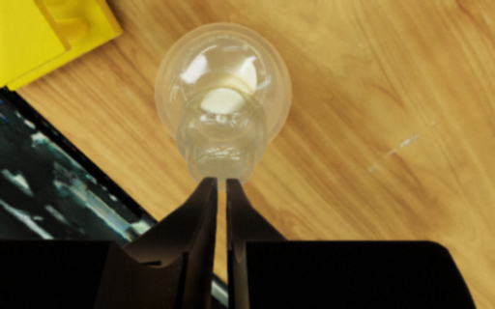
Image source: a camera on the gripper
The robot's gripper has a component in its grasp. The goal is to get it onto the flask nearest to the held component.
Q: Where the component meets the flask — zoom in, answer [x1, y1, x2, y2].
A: [150, 70, 280, 200]
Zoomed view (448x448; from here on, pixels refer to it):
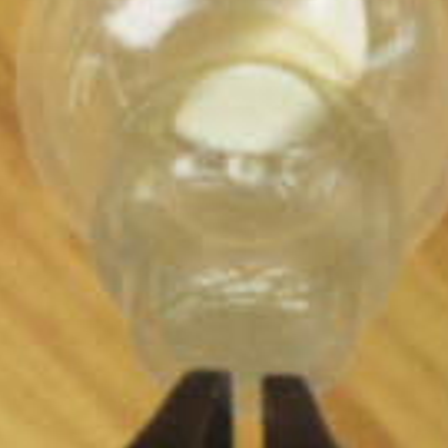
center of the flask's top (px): [252, 145]
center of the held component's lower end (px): [250, 184]
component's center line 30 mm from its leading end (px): [242, 354]
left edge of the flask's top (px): [144, 142]
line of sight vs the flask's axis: 16.0°
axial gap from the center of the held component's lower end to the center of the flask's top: 0.0151 m
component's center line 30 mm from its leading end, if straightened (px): [248, 269]
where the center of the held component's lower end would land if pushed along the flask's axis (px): [251, 150]
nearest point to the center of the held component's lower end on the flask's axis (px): [251, 178]
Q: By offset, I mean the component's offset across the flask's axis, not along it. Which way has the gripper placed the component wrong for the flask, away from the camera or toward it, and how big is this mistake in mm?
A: Away from the camera, 0.8 mm.
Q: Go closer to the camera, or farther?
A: Closer.
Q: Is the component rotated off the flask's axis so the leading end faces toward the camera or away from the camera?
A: toward
